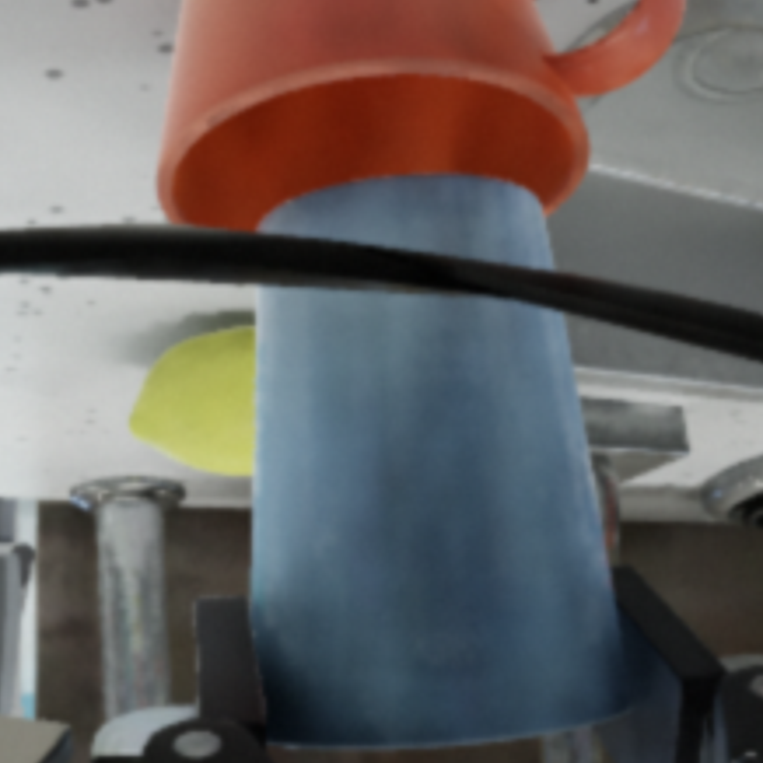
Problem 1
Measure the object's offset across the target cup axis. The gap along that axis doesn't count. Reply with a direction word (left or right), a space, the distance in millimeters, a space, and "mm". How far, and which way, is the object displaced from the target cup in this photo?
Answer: right 2.6 mm
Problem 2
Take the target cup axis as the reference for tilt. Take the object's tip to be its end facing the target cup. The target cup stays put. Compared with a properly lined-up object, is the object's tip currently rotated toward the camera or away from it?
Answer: The tip is rotated 9.6° toward the camera.
